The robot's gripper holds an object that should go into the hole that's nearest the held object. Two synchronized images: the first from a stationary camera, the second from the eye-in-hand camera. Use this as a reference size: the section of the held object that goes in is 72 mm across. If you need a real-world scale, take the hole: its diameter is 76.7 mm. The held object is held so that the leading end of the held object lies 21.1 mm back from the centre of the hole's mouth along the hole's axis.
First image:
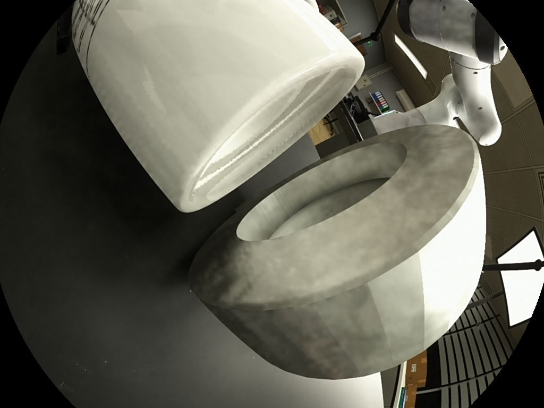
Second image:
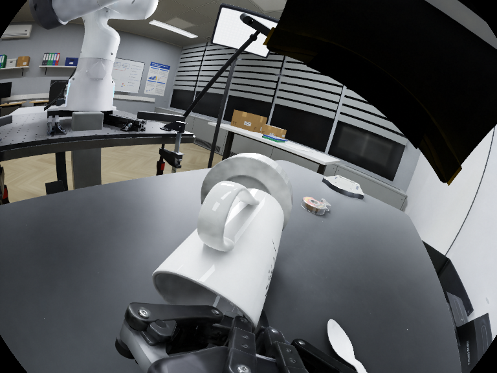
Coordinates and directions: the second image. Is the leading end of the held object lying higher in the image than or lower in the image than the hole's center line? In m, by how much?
0.0025 m lower
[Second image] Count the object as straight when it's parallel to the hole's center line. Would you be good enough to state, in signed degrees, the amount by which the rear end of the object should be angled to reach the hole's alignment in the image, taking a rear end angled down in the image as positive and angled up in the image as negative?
-11°
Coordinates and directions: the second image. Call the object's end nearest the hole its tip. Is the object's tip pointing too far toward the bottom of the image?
No
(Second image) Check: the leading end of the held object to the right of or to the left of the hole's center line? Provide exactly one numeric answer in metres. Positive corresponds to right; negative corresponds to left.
0.0200
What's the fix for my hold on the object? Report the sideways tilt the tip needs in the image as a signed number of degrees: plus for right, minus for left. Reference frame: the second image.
-5°
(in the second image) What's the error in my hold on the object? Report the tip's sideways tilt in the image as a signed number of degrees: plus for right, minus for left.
5°
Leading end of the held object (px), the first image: (277, 141)
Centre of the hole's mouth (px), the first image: (316, 182)
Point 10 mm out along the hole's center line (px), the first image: (304, 160)
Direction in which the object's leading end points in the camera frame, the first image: [0.63, 0.77, 0.06]
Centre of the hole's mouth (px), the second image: (243, 204)
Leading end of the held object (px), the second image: (254, 214)
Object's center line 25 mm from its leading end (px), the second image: (247, 227)
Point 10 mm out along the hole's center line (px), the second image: (240, 207)
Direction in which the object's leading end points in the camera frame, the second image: [0.34, -0.44, 0.83]
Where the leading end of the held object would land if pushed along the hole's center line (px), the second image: (258, 207)
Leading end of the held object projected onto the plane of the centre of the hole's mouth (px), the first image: (310, 200)
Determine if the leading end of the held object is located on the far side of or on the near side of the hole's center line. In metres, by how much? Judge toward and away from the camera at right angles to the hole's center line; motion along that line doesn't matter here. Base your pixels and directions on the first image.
0.0196 m to the near side
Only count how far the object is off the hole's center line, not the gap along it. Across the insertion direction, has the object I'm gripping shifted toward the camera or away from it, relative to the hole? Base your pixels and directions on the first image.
It has shifted toward the camera.
